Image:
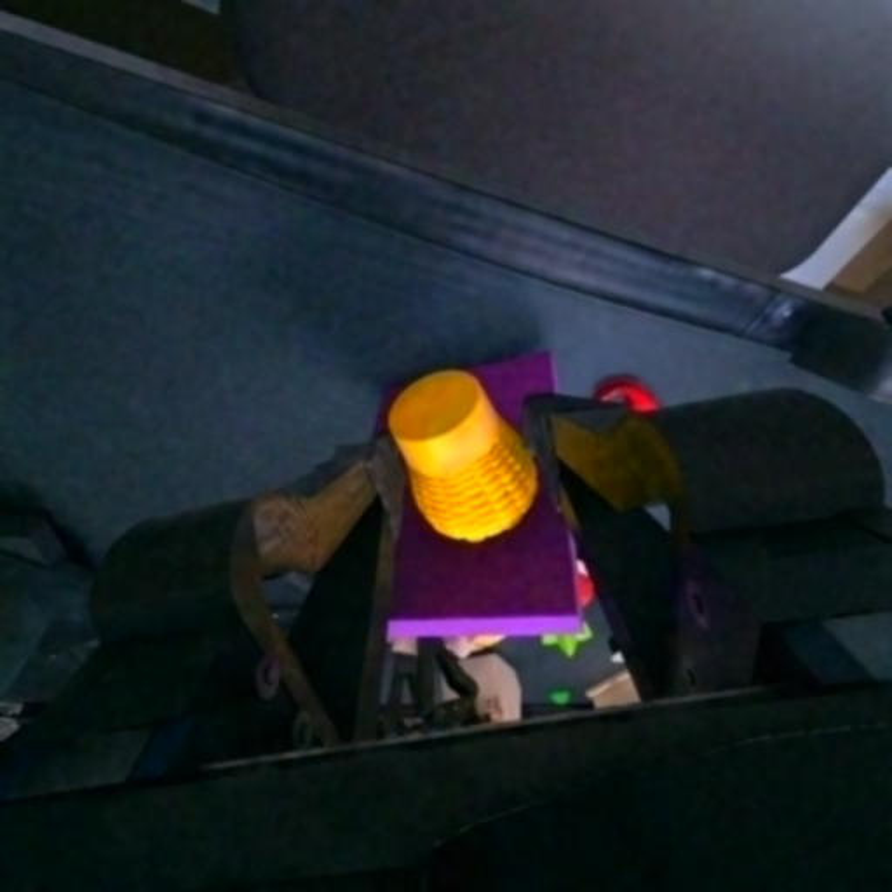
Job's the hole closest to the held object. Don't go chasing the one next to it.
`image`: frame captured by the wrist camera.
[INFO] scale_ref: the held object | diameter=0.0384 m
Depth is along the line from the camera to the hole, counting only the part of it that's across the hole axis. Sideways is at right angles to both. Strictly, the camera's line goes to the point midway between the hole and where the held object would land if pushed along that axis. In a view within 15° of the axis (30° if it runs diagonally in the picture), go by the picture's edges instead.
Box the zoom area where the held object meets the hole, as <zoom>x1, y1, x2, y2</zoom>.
<zoom>350, 290, 710, 650</zoom>
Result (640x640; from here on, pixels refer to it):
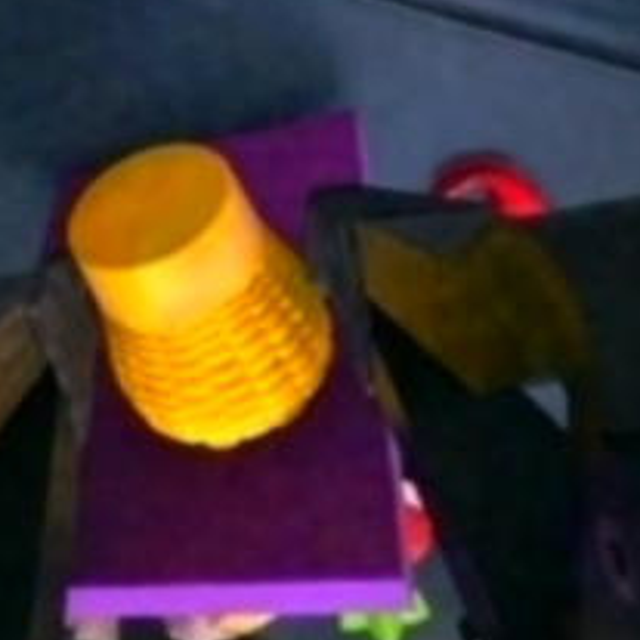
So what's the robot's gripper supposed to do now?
Shift the held object 11 mm away from the camera. Then slide it straight in.
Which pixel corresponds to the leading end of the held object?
(229, 355)
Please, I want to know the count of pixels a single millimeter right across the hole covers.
4.9
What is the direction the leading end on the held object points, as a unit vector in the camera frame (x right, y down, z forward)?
[0.36, 0.64, 0.68]
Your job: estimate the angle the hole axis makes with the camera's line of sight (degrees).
38 degrees
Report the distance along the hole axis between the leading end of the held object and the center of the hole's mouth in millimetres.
14 mm
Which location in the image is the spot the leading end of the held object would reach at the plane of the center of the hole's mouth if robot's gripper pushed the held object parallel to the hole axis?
(251, 395)
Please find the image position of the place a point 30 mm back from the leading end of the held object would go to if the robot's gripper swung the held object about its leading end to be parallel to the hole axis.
(170, 248)
